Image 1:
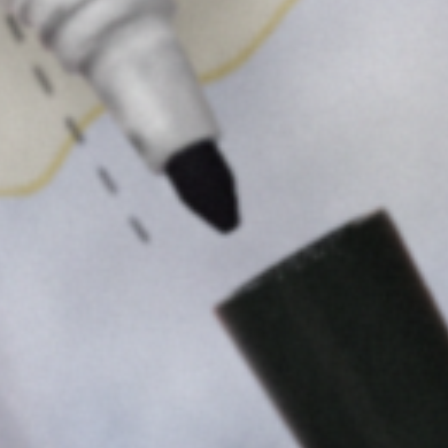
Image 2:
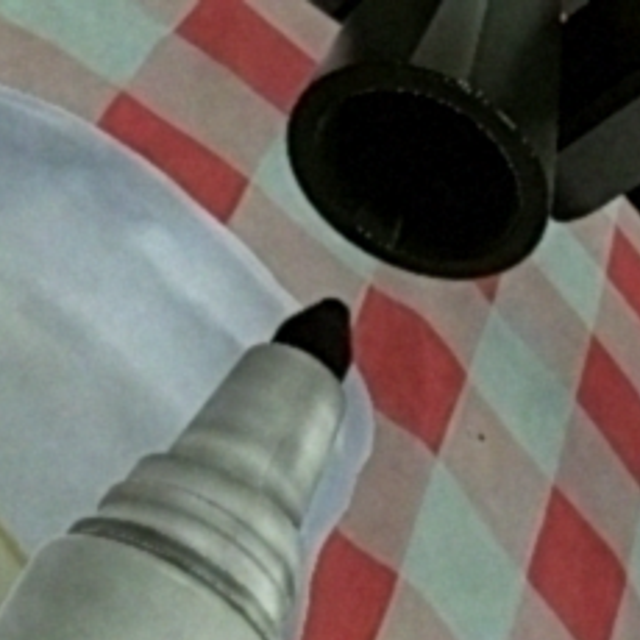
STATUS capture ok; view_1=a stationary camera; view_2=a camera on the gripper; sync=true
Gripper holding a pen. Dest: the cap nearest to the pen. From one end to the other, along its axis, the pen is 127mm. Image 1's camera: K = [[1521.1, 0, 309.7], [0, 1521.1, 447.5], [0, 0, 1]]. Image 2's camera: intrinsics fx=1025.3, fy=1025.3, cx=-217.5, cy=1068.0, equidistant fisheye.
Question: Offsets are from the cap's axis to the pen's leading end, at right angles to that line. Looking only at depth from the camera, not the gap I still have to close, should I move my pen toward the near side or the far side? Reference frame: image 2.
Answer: Toward the near side.
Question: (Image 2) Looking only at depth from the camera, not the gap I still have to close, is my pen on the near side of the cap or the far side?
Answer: It's on the far side.
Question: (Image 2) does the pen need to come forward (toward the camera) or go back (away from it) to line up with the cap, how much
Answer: forward, 10 mm
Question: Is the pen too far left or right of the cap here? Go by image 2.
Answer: left
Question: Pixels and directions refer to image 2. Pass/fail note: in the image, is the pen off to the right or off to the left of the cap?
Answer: Off to the left
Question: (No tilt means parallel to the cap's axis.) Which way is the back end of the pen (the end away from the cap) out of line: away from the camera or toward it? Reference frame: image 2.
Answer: Away from the camera
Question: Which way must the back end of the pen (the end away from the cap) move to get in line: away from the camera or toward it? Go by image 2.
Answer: Toward it
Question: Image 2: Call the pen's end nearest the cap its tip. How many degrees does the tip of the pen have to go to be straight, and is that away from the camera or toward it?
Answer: 8°, away from the camera
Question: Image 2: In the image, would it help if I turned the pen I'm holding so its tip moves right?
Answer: No
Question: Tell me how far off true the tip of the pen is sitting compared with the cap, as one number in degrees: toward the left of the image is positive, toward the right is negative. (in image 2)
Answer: -5°
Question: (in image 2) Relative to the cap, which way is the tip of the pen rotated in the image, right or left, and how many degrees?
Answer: Right, 5 degrees
